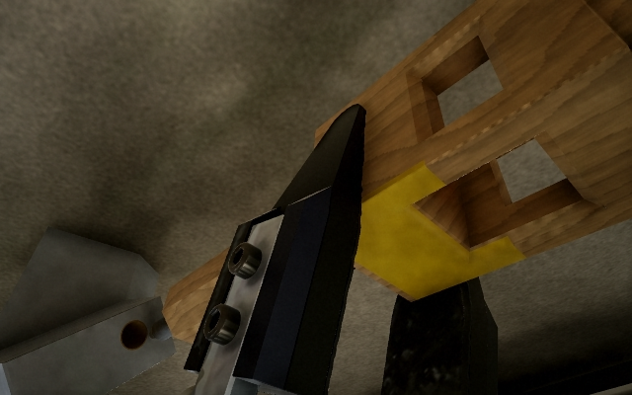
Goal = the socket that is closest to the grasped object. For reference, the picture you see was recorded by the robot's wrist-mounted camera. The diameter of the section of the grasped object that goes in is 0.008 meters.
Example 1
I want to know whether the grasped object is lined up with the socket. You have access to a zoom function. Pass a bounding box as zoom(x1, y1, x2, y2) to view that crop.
zoom(100, 285, 210, 395)
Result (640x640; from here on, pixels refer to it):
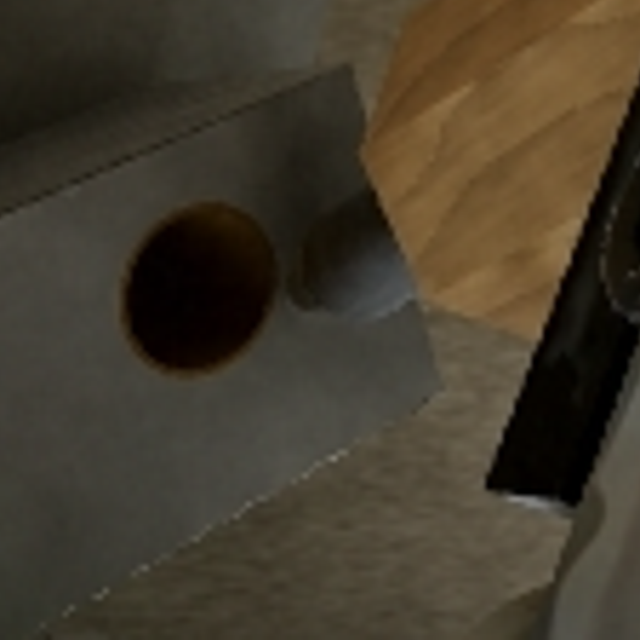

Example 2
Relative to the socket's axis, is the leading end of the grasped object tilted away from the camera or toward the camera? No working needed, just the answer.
away

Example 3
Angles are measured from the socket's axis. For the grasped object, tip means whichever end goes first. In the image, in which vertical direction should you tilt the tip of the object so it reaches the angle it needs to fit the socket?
Up

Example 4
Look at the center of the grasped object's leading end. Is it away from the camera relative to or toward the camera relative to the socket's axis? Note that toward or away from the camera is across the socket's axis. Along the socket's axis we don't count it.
away

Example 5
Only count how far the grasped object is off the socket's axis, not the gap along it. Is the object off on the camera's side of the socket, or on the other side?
the other side

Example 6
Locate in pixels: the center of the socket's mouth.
(200, 289)

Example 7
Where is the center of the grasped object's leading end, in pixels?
(315, 284)

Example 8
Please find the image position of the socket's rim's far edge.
(270, 288)

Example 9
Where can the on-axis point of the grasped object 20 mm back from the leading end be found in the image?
(458, 200)

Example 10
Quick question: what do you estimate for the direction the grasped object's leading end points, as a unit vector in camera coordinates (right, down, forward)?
[-0.69, 0.46, 0.56]

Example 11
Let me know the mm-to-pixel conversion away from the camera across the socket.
14.2

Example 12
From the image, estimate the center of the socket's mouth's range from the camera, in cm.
17.9 cm

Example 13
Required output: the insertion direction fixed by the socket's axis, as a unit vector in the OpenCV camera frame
[-0.79, 0.21, 0.58]

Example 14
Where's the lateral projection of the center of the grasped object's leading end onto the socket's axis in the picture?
(219, 289)

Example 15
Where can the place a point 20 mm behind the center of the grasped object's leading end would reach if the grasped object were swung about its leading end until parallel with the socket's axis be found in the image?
(489, 281)

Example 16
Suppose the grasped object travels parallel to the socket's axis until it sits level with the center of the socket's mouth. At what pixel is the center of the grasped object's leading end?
(296, 284)
